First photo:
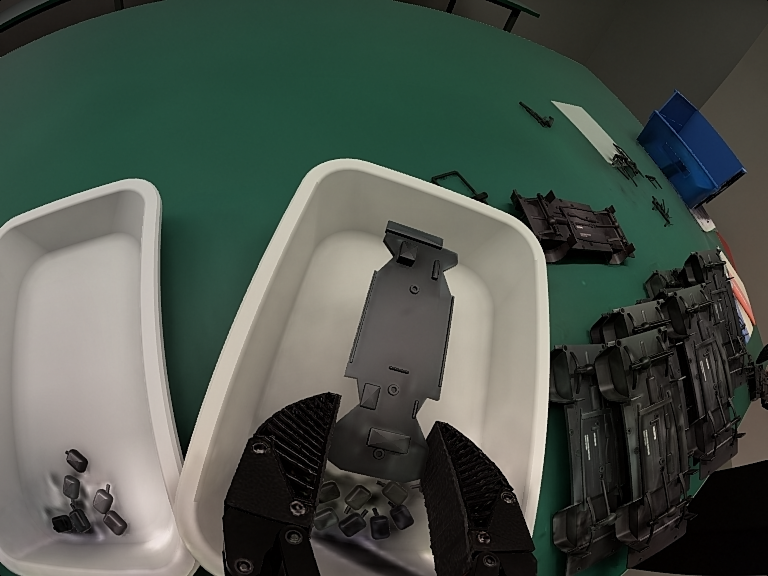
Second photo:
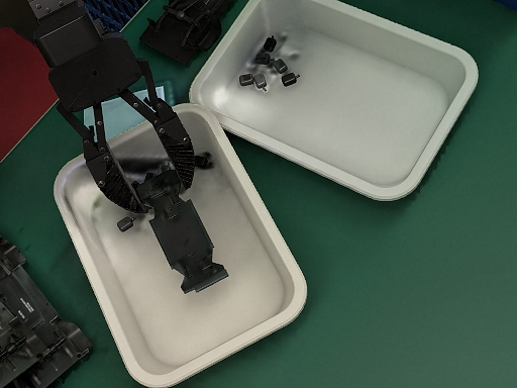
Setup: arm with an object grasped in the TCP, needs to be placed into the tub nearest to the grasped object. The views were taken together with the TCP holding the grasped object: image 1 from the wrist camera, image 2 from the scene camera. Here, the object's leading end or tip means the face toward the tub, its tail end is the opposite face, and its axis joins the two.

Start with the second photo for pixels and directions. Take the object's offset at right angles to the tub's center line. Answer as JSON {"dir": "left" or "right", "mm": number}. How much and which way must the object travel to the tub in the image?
{"dir": "left", "mm": 10.0}

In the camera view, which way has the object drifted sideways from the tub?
To the right

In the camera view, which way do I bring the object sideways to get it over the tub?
To the left

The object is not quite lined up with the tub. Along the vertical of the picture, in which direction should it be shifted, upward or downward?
Upward

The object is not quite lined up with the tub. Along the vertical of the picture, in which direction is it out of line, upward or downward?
Downward
